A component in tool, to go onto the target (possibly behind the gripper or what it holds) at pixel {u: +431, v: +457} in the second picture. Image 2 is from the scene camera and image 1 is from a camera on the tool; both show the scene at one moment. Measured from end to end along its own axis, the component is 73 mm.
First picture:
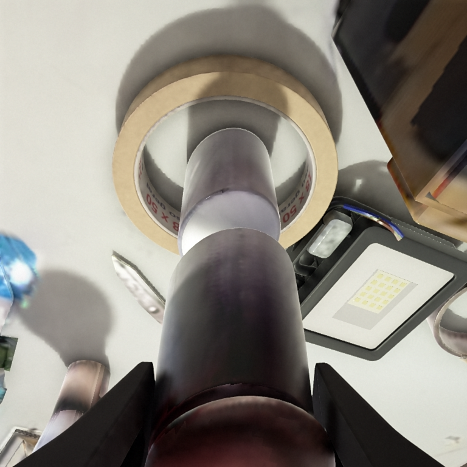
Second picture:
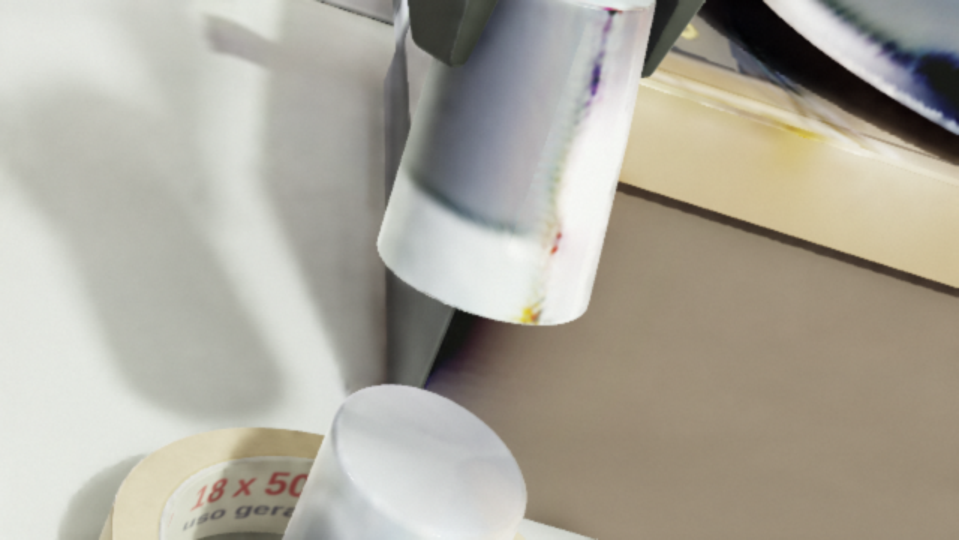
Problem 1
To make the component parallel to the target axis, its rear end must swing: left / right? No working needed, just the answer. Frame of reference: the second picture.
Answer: right

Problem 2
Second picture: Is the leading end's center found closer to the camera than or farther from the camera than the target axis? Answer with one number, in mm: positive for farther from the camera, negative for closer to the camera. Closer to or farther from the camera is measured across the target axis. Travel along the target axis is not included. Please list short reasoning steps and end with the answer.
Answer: The second picture: leading end at [482, 273], target at [431, 457]
The first picture: leading end at [230, 295], target at [228, 241]
Let g be the gap along the axis, d the offset away from the second picture's camera, and s the offset to the right in the second picture
s ≈ -5.3 mm
In the second picture it looks 34.8 mm out along the axis: 0.86 g + 0.52 d = 34.8
In the first picture it looks 17.5 mm out along the axis: 0.65 g - 0.58 d + 0.49 s = 17.5
Solving: g = 36.6 mm, d = 6.4 mm
=> 6.4

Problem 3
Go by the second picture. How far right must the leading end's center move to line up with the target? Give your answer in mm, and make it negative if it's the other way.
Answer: 5.3

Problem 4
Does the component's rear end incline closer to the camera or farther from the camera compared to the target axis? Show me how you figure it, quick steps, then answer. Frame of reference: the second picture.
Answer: If it were straight, the component would be seen about 62° from end-on
It's seen about 72° from end-on
Its rear end leans 72 - 62 = 10° farther from the camera, so its leading end points closer to the camera
=> farther
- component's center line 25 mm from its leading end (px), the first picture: [230, 348]
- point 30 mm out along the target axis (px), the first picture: [230, 298]
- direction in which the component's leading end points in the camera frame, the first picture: [-0.01, -0.45, 0.89]
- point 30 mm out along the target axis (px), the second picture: [488, 329]
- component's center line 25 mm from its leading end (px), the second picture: [515, 146]
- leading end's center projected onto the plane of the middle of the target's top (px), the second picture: [413, 430]
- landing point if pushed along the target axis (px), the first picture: [228, 224]
